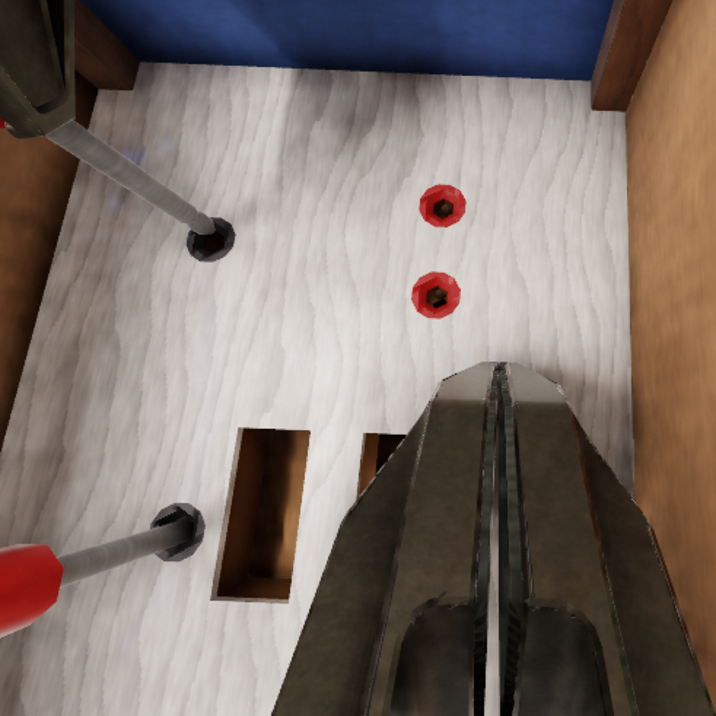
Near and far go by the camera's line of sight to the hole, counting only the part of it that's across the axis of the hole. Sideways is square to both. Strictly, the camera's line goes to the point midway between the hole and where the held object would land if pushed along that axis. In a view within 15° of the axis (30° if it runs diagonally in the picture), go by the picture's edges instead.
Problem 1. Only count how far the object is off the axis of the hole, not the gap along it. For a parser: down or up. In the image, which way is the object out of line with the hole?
up
